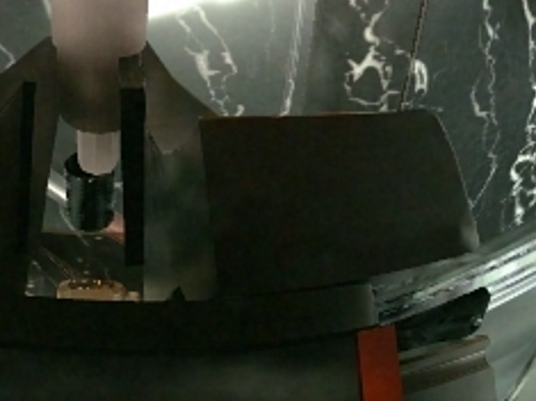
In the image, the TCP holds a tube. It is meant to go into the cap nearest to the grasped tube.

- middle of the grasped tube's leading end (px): (97, 161)
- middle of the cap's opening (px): (89, 164)
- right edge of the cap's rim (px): (111, 164)
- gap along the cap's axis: 3.7 mm
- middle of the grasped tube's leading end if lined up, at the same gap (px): (89, 155)
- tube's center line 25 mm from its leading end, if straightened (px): (97, 95)
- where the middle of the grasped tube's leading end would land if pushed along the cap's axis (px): (97, 169)
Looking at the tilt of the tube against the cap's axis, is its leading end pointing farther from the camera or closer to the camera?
farther
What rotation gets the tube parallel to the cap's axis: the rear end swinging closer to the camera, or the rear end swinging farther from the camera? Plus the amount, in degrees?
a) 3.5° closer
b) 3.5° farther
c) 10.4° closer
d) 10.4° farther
d
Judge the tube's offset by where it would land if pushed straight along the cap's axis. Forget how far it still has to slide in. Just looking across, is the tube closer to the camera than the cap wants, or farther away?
closer
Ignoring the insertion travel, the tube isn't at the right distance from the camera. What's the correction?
Move it farther from the camera.
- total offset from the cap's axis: 4.1 mm
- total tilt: 10.4°
